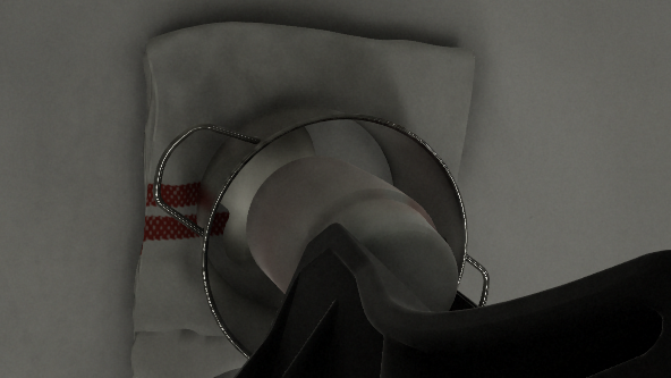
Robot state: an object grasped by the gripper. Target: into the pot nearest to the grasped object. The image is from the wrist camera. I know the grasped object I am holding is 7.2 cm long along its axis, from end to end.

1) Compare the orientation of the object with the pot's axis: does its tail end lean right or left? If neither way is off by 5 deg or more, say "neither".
neither
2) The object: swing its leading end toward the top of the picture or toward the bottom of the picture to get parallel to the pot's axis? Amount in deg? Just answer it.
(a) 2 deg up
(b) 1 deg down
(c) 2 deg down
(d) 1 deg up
c
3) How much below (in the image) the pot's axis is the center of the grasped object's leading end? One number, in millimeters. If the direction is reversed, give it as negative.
-12.5
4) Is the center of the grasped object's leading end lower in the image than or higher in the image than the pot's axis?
Higher
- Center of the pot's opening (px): [341, 252]
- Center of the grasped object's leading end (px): [315, 223]
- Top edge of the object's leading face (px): [315, 155]
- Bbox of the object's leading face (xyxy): [245, 155, 380, 289]
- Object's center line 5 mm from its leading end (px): [318, 227]
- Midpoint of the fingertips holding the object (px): [380, 264]
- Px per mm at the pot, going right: 2.8
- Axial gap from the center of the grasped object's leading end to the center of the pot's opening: 5.8 mm
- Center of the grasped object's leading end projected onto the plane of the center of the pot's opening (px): [310, 219]
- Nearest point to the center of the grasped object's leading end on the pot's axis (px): [346, 257]
